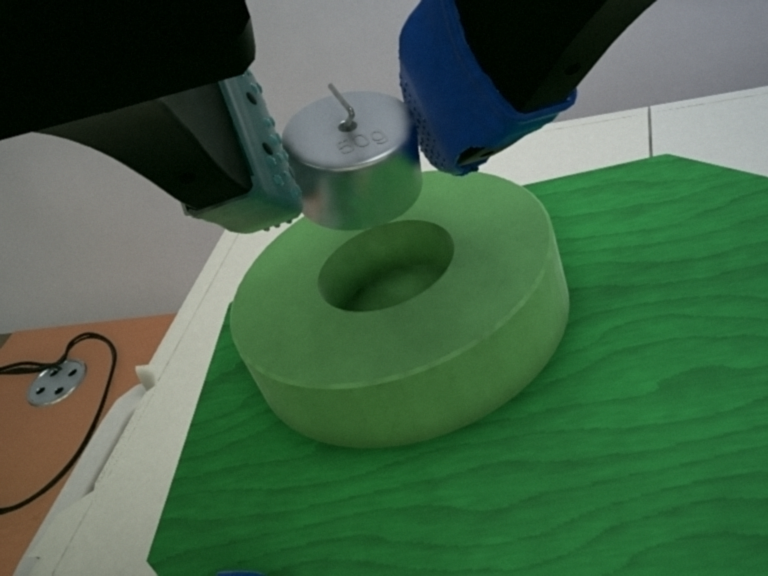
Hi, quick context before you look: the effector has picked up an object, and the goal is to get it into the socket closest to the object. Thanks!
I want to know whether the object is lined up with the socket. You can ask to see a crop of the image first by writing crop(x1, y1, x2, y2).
crop(220, 90, 530, 400)
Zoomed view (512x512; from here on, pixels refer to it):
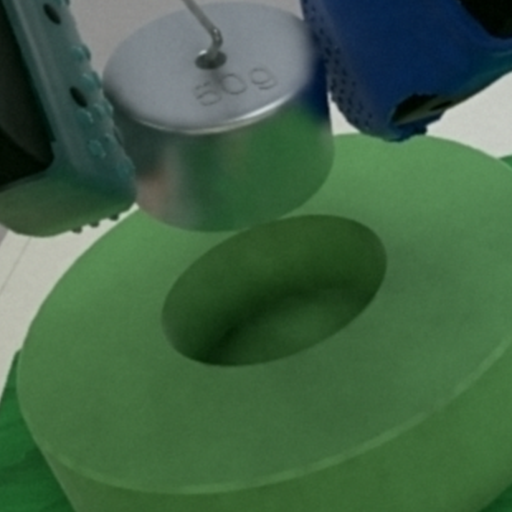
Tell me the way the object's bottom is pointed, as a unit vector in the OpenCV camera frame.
[0.12, 0.70, 0.70]
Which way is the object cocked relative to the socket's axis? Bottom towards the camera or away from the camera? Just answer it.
Away
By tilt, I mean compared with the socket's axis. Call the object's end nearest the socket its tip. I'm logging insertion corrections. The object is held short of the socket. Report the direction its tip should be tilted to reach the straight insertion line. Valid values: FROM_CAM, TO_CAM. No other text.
TO_CAM
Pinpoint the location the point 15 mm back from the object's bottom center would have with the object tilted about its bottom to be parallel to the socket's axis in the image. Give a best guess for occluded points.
[186, 54]
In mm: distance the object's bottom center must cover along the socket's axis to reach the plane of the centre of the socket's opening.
16.9 mm
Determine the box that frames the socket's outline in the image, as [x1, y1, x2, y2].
[161, 214, 386, 366]
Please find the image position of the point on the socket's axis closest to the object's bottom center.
[227, 173]
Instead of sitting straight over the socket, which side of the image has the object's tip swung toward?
Left
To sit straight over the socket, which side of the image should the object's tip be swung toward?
Right
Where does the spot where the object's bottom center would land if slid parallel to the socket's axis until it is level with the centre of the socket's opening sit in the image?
[274, 278]
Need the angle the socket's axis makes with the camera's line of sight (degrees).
56
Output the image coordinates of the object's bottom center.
[230, 165]
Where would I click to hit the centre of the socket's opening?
[272, 286]
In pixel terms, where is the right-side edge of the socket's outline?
[382, 242]
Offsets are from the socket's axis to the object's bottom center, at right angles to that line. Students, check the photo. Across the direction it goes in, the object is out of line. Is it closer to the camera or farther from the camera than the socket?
Farther
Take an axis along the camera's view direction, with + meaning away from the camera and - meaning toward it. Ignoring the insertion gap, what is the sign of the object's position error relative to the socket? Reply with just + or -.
+
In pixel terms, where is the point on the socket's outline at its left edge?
[162, 329]
